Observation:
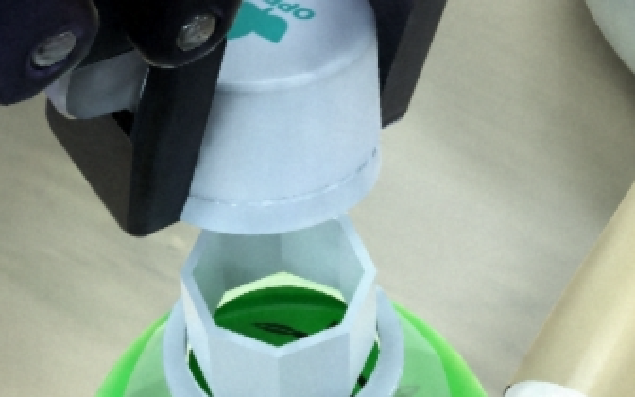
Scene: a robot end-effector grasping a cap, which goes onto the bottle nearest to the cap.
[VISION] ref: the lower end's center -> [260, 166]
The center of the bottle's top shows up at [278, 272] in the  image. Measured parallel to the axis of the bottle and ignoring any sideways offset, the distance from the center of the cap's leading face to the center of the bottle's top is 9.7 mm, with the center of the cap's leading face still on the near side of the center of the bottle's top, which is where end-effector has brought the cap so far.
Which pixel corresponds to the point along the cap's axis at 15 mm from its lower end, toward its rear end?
[253, 61]
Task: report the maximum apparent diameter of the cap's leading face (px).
240
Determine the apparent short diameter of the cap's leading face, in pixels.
133
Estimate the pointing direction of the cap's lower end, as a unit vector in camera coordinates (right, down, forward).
[0.03, 0.77, 0.64]
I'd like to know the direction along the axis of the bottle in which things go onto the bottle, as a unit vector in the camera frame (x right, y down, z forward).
[-0.01, 0.49, 0.87]
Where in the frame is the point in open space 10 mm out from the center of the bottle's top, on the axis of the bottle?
[276, 227]
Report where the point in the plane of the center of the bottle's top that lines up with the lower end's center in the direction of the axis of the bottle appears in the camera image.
[263, 210]
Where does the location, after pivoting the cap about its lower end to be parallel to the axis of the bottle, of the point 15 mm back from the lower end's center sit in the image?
[256, 91]
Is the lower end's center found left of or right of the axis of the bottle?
left
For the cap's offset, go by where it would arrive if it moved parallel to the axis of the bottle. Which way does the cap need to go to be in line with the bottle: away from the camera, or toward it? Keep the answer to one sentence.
It needs to go toward the camera.
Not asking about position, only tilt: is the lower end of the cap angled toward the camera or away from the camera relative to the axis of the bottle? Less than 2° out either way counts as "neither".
toward
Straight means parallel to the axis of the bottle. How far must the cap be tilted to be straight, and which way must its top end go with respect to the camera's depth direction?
21 degrees, top end toward the camera
